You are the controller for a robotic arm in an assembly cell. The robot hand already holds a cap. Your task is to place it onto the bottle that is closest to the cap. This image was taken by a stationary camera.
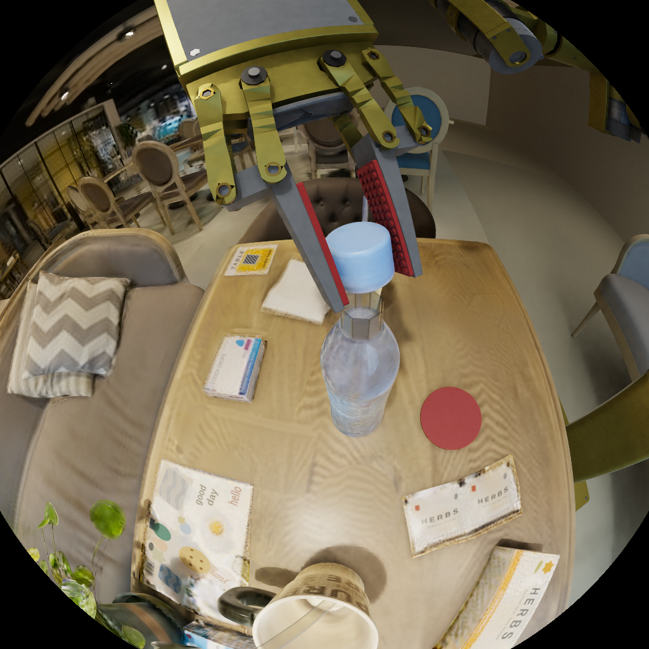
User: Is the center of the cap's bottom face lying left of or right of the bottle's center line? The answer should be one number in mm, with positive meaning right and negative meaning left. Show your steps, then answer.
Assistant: Bottom at [363, 273], bottle at [362, 303]
Gap along the axis ≈ 22.6 mm
Pushed straight on, it lands at [362, 303]
Its miss has a component of 0.7 px right
Scale that way ≈ 1.75 px/mm
Offset = 0.7 / 1.75 = 0.4 mm
So: +0.4

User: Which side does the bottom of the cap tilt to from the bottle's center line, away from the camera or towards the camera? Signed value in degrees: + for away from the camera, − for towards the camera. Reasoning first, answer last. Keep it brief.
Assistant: If it were straight, the cap would be seen about 49° from end-on
It's seen about 53° from end-on
Its rear end leans 53 - 49 = 4° away from the camera, so its bottom points towards the camera
So: -4

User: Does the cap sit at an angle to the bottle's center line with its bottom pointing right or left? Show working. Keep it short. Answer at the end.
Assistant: Bottom at [363, 273]
20 mm back along its center line: [356, 239]
If it were straight, that would be at [363, 241]
The difference has a component of 7.0 px left
At about 2.19 px/mm, that's 7.0 / 2.19 = 3.2 mm
Its rear end leans asin(3.2 / 20) = 9° that way, so its bottom points right
So: Right

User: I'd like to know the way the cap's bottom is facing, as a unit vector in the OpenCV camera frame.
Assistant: [0.24, 0.65, 0.72]

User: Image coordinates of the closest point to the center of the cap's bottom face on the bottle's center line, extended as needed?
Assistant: [362, 273]
